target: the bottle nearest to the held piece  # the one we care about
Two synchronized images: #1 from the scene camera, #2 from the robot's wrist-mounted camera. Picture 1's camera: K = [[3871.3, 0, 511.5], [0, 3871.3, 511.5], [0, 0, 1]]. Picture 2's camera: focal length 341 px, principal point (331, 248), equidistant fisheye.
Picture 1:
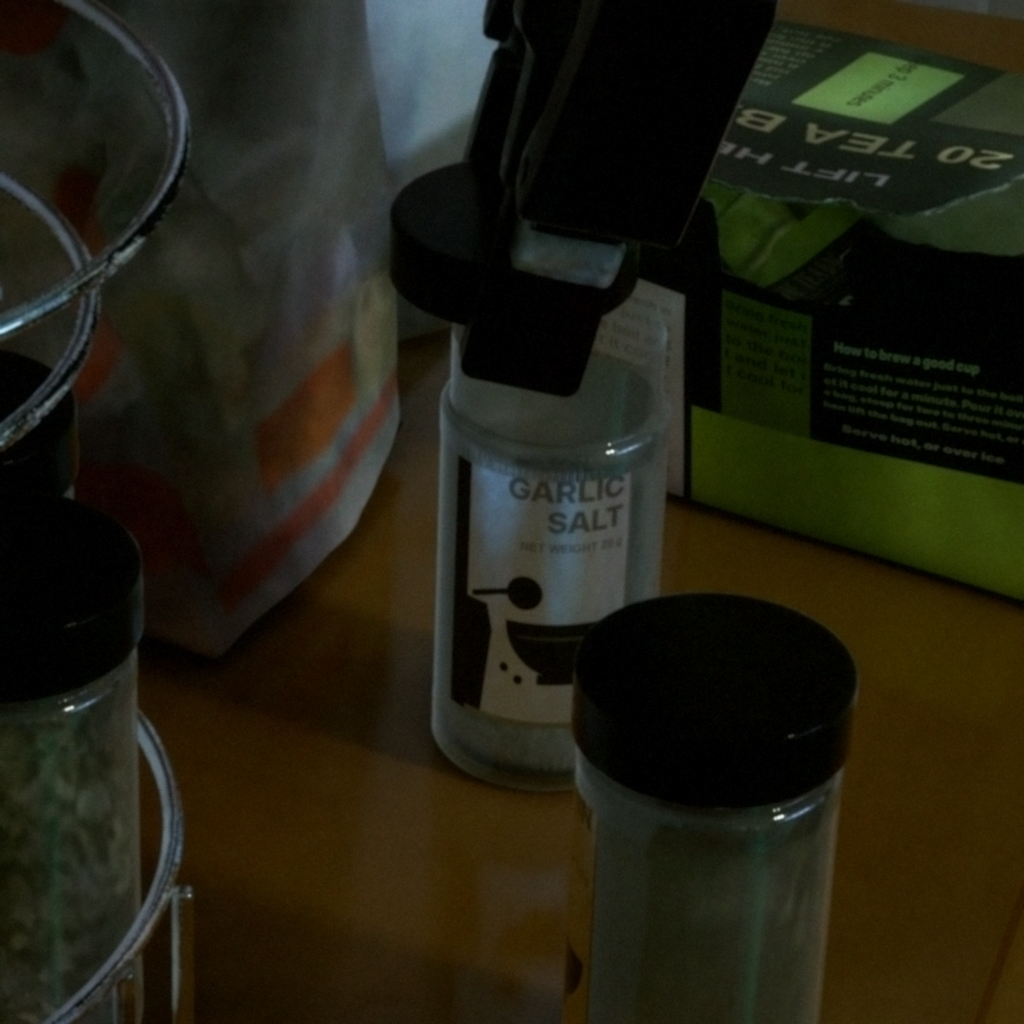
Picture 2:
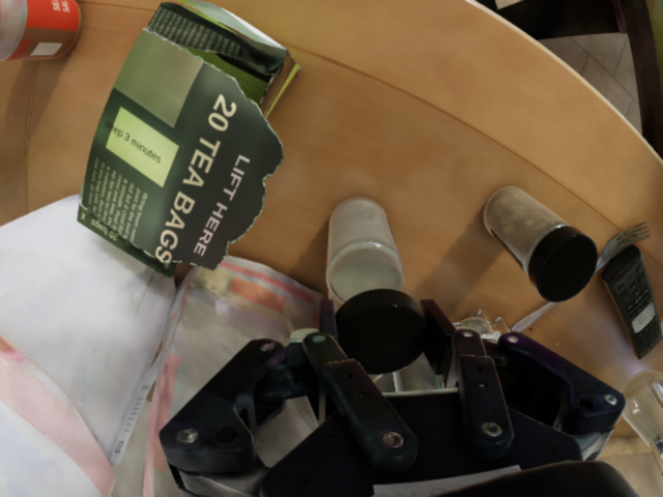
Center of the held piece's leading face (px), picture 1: (513, 272)
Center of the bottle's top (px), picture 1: (556, 396)
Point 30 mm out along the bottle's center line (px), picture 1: (563, 251)
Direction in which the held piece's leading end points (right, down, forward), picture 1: [-0.03, 0.85, 0.52]
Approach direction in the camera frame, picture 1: [-0.03, 0.86, 0.50]
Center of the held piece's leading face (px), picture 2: (378, 326)
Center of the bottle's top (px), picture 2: (365, 278)
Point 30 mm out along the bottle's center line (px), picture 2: (370, 313)
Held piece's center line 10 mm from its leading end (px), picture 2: (380, 340)
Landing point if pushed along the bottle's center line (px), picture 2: (373, 293)
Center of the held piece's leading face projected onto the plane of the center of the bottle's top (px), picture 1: (507, 409)
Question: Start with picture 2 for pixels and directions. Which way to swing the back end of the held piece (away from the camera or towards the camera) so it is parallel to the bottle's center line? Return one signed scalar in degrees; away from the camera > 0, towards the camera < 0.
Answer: 0
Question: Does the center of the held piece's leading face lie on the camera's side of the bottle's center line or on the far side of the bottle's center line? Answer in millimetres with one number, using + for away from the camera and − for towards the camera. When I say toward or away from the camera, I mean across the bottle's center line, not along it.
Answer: 10.2
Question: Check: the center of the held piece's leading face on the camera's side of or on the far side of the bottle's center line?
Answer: Far side
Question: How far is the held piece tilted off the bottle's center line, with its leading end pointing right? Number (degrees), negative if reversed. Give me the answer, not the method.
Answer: -1
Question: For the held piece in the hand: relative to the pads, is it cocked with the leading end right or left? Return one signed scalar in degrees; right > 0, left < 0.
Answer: 1
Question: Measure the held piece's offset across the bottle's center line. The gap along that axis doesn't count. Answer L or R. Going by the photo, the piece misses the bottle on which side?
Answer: R
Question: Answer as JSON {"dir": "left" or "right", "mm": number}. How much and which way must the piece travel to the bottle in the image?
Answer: {"dir": "left", "mm": 3.1}
